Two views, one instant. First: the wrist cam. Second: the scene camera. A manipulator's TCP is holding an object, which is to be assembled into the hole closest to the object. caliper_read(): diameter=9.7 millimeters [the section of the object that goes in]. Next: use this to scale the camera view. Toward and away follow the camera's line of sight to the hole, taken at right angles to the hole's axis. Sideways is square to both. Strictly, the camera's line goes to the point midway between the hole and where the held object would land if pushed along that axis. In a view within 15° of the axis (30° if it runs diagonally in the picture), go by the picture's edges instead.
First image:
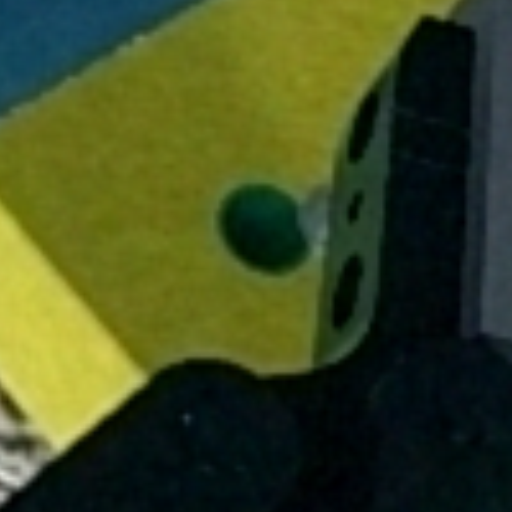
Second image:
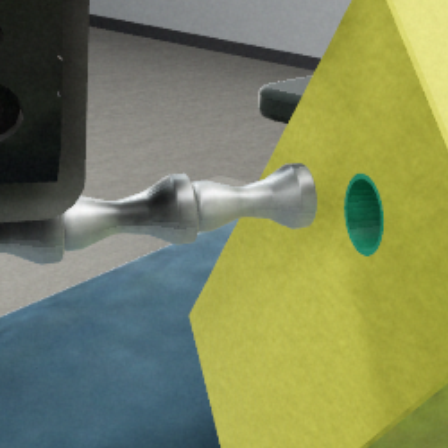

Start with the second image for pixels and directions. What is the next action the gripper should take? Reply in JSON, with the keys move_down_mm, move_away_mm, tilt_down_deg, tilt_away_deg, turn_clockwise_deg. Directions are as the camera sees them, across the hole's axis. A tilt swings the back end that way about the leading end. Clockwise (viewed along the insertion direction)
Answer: {"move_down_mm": 3.8, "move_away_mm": -5.3, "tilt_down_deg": -1, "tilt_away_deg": -1, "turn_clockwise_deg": 0}
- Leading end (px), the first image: (335, 227)
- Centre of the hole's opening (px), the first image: (265, 228)
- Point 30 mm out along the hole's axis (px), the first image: (364, 95)
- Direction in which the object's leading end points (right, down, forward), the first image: [-0.44, 0.59, 0.68]
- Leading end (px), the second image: (305, 194)
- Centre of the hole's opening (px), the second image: (363, 214)
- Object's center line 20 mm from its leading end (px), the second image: (170, 209)
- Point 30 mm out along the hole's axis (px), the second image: (158, 235)
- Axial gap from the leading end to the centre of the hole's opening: 6.7 mm
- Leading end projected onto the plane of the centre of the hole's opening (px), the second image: (345, 191)
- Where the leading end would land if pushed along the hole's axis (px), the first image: (314, 253)
